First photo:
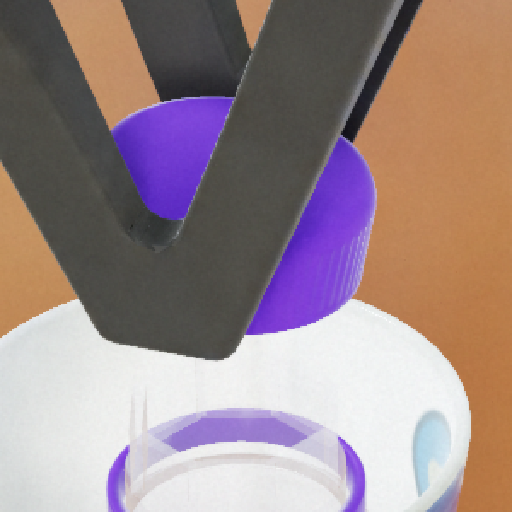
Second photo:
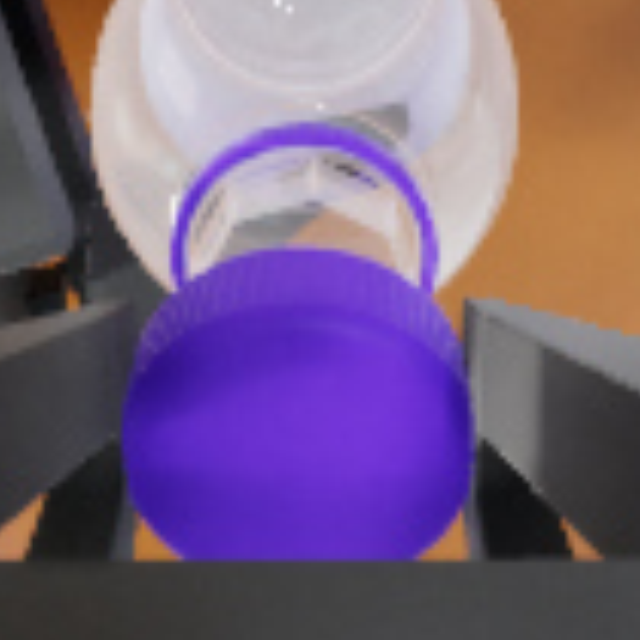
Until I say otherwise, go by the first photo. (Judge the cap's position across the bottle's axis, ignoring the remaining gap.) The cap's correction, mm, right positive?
0.7 mm

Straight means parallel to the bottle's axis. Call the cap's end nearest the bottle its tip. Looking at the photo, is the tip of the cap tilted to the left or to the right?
To the left.

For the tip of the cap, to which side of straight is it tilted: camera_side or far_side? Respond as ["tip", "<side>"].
["tip", "far_side"]

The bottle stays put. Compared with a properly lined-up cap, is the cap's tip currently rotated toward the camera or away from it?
The tip is rotated 3° away from the camera.

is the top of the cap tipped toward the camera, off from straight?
yes
